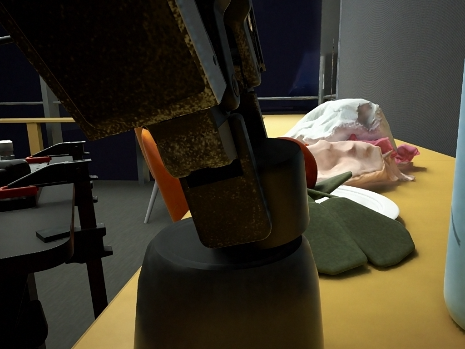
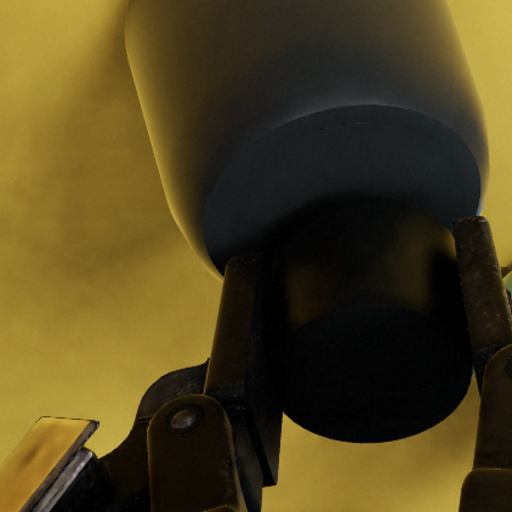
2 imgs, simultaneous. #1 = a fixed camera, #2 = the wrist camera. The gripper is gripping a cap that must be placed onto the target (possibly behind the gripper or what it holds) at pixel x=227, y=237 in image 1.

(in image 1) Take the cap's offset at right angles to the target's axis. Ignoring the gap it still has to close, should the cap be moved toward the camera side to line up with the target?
No
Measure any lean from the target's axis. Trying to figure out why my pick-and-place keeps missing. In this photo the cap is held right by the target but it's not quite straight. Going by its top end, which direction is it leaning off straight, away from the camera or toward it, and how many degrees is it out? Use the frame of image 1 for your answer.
Toward the camera, 8.1°
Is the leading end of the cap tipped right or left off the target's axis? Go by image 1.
right
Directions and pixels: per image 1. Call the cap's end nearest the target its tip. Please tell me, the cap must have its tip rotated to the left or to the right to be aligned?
To the left.
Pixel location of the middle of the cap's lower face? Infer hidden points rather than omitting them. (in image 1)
[257, 221]
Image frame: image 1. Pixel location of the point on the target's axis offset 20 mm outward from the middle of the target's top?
[226, 185]
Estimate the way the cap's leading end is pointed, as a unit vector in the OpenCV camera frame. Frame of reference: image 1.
[0.14, 0.93, 0.34]
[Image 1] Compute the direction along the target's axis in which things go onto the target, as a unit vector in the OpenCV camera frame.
[0.02, 0.98, 0.21]
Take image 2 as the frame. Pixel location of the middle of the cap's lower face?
[366, 268]
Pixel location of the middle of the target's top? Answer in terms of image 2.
[343, 210]
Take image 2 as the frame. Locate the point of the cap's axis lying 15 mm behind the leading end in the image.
[370, 326]
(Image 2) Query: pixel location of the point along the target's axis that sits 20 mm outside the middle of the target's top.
[365, 287]
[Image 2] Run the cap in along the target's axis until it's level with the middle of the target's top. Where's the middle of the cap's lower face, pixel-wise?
[359, 246]
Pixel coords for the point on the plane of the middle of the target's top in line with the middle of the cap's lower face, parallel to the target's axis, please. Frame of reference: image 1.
[257, 237]
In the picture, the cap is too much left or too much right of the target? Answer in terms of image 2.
Too much right
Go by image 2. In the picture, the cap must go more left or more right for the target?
More left
